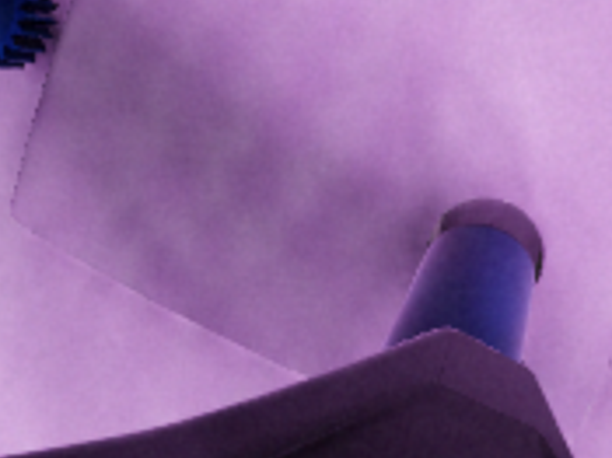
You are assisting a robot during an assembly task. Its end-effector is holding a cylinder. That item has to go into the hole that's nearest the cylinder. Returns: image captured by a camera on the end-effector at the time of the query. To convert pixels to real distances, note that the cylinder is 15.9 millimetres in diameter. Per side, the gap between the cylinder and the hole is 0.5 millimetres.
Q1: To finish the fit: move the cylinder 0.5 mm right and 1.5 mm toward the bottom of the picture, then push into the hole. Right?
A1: Not yet. That move goes the wrong way. Tilt the cylinder's rear end 4.0° right and 15.4° toward the top of the picture, pivoting on its leading end. Move the cylinder 0.5 mm right and 1.5 mm toward the top of the picture. Then slide it straight in.
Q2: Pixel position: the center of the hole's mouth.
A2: (485, 255)
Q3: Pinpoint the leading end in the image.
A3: (479, 273)
